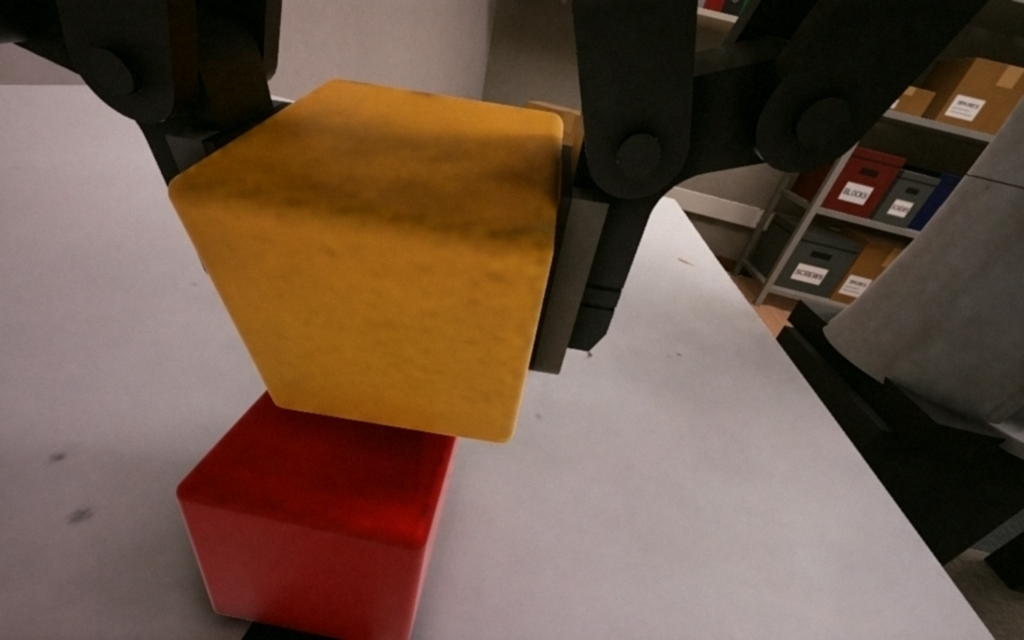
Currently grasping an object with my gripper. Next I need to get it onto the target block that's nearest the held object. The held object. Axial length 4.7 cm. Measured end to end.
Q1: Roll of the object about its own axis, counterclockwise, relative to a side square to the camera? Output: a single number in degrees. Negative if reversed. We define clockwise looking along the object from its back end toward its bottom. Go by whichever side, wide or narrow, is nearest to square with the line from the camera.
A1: -18
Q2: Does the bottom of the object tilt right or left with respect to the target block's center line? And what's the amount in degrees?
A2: Right, 8°
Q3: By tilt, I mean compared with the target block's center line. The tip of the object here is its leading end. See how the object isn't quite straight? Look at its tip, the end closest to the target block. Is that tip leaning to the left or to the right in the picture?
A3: Right
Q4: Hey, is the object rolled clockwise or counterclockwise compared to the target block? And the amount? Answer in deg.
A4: Counterclockwise, 1°
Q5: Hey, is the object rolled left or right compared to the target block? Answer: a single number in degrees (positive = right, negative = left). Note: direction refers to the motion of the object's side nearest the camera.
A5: +1
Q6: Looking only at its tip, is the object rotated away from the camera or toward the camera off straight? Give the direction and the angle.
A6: Away from the camera, 12°
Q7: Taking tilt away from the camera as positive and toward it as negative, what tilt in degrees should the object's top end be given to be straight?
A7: +12°
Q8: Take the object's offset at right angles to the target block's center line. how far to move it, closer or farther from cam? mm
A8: closer, 9.4 mm
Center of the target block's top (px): (353, 422)
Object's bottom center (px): (423, 342)
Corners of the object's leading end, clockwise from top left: (363, 266), (530, 293), (509, 449), (273, 410)
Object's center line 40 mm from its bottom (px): (414, 181)
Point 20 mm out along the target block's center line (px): (354, 352)
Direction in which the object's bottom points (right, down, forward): [-0.11, 0.71, 0.70]
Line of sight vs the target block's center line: 44°
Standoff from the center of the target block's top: 16.7 mm
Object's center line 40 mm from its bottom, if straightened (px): (445, 167)
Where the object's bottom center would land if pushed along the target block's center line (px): (417, 394)
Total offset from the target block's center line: 17.1 mm
